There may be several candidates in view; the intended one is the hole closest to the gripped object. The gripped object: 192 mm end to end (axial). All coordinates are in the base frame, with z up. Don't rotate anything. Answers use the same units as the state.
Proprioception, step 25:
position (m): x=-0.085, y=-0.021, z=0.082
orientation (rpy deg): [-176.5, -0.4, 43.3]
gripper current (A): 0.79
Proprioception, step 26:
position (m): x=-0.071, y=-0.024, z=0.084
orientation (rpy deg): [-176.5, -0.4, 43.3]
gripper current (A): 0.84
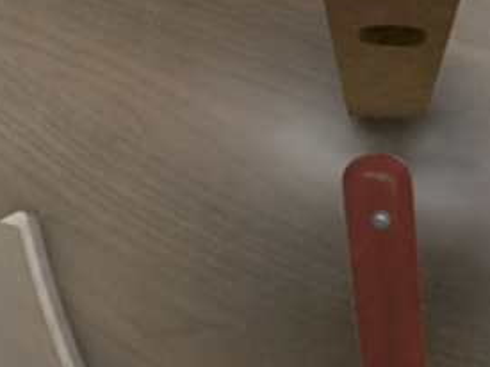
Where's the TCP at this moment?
x=-0.071, y=-0.024, z=0.084
